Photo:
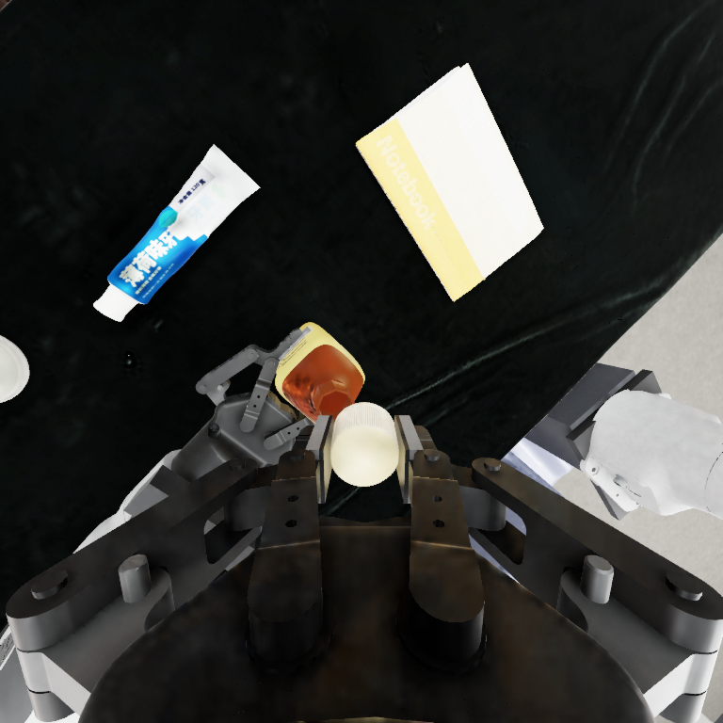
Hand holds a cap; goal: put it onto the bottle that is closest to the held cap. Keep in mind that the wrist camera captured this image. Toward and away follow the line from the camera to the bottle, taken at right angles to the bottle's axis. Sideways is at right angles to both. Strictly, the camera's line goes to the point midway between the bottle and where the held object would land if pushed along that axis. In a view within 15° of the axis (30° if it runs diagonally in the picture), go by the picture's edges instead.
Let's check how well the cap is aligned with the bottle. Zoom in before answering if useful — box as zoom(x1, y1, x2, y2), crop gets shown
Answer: zoom(290, 370, 430, 510)
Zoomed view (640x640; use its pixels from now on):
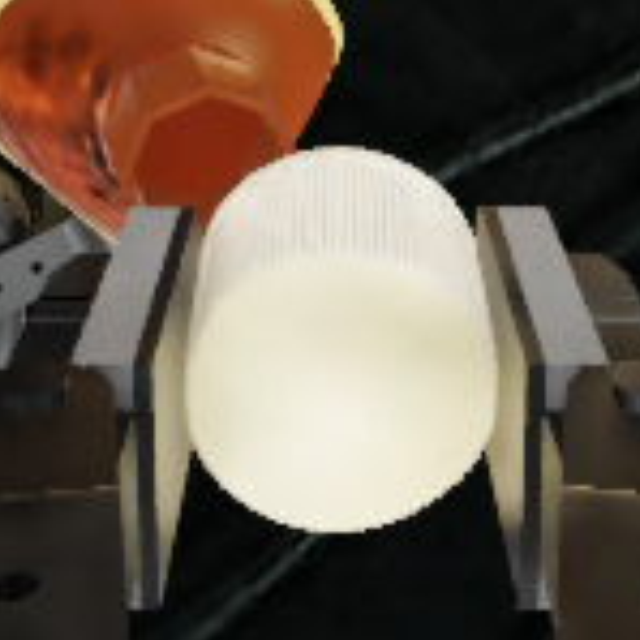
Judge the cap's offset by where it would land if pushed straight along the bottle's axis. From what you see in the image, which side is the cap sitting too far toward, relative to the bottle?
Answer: The right
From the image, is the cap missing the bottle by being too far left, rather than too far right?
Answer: No
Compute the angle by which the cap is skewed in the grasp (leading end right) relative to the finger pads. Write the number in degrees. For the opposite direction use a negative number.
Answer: 0.2
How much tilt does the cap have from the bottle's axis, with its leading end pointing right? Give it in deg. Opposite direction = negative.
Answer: 13.8
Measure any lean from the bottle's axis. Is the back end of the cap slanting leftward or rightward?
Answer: It slants leftward.
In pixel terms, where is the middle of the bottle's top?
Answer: (211, 175)
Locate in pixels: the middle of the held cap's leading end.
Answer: (341, 276)
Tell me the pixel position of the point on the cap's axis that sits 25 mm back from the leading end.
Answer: (342, 398)
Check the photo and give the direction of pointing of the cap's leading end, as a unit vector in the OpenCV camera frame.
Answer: [0.01, -0.25, 0.97]
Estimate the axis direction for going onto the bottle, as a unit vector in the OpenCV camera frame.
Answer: [-0.23, -0.19, 0.95]
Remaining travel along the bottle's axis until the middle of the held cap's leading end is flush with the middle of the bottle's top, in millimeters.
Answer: 37.1 mm
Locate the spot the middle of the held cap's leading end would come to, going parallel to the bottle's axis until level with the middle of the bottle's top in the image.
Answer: (273, 165)
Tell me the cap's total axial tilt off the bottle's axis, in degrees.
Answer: 14.3°
